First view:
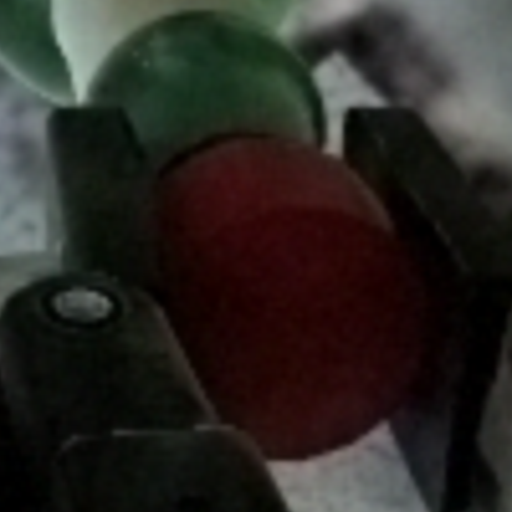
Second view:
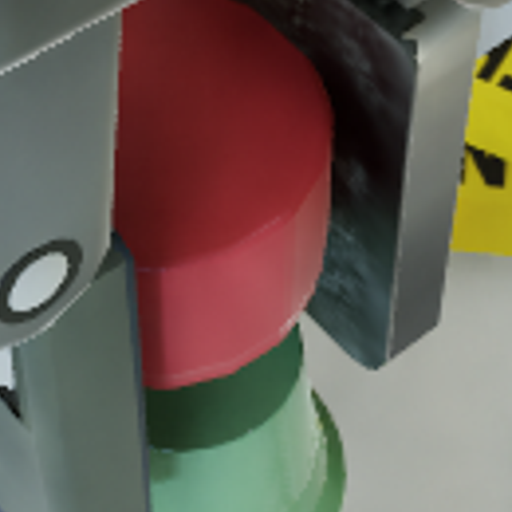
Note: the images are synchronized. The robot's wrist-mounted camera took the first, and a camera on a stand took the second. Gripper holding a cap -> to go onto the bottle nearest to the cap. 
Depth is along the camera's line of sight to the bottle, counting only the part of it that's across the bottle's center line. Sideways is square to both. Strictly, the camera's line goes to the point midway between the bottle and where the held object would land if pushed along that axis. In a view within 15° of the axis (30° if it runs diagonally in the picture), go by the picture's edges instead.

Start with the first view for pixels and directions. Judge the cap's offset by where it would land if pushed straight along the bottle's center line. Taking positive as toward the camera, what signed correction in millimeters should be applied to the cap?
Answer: -1.8 mm

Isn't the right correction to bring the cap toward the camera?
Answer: No
